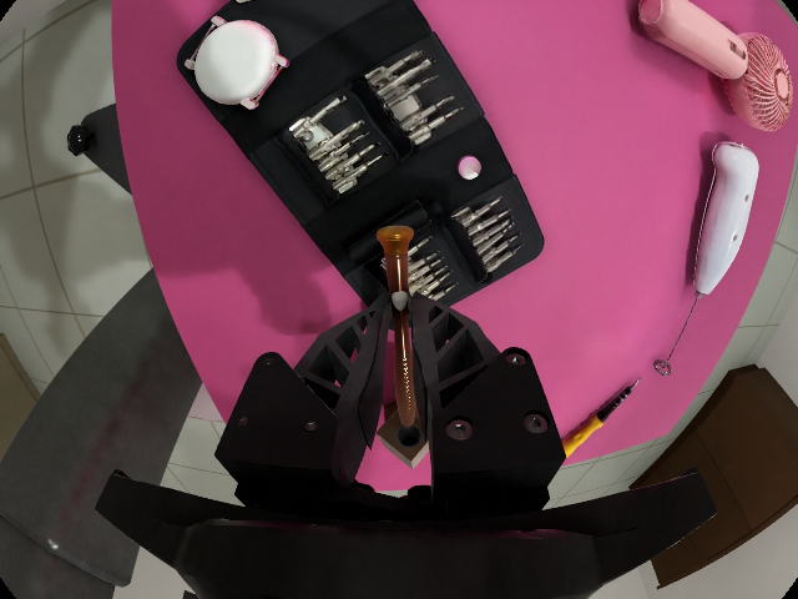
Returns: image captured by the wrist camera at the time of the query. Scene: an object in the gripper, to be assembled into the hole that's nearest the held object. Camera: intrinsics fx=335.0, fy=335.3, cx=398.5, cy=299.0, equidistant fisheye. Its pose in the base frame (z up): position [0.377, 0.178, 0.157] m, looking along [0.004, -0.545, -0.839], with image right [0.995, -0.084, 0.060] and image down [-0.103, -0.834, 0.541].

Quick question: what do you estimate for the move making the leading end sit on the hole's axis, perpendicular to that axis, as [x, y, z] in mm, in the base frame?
[-0.1, -1.9, 4.3]
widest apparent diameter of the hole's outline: 22 px
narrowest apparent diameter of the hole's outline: 21 px
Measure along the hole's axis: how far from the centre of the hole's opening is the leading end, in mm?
Unclear from nearly end-on: about 0 to 15 mm. A side view would help.
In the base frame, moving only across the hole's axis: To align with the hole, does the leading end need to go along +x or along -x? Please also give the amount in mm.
0 mm
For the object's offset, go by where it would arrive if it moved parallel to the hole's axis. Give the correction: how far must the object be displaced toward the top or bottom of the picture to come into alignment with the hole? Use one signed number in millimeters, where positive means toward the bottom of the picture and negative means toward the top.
+5 mm
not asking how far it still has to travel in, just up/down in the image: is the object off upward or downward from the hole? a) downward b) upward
b
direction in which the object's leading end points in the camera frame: [0.07, 0.92, 0.39]
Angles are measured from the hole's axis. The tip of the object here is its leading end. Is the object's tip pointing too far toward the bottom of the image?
Yes
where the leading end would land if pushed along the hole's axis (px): [408, 426]
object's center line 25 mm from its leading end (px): [404, 384]
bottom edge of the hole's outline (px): [409, 446]
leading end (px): [407, 423]
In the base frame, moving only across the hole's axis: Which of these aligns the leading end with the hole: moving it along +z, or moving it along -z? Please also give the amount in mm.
+z, 4 mm
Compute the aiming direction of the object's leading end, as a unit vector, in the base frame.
[-0.03, -0.98, 0.18]
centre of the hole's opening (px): [408, 435]
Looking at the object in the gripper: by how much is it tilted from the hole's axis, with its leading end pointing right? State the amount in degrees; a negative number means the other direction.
1
